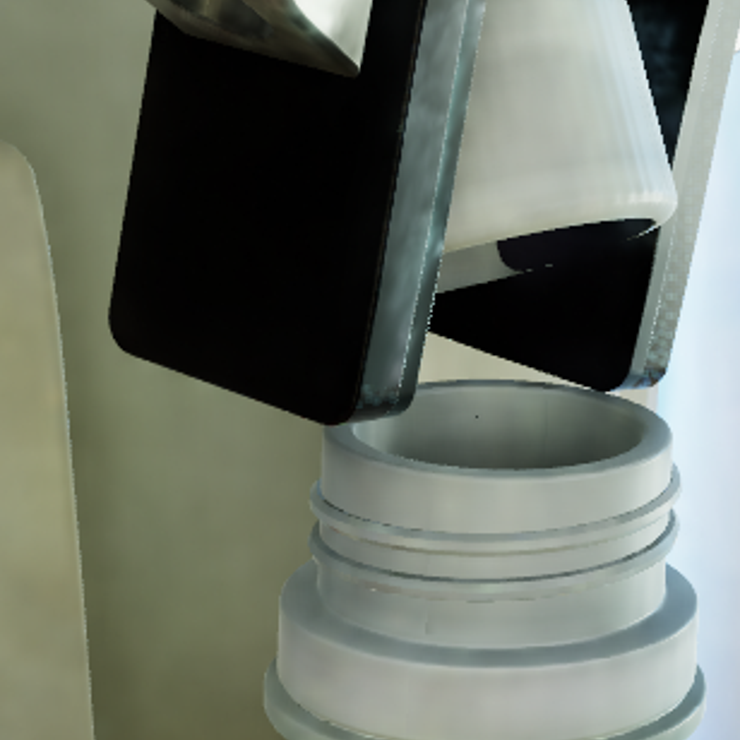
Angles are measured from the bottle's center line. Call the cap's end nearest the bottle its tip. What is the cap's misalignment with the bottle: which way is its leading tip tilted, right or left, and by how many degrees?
Right, 15 degrees
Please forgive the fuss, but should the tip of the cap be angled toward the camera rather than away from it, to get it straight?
No
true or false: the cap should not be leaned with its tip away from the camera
false
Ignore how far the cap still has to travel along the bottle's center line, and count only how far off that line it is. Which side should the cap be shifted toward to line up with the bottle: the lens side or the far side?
the lens side
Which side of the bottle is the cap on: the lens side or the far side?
the far side
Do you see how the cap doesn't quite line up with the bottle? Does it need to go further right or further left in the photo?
It needs to go further right.
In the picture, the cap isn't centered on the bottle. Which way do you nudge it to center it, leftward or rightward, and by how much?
Rightward, 1.8 mm
